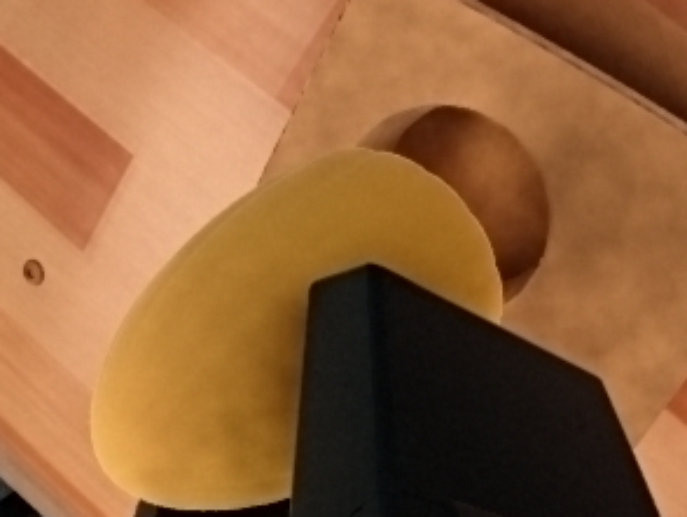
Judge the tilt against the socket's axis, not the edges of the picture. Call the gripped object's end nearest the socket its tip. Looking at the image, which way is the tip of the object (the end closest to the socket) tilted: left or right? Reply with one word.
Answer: right
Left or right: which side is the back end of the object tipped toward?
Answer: Left
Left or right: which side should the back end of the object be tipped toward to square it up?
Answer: Right
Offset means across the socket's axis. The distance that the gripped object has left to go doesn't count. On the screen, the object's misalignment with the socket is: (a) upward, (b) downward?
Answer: (b) downward
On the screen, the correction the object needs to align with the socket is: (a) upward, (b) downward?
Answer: (a) upward
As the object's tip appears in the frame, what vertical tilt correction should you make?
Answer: Tip tilted down
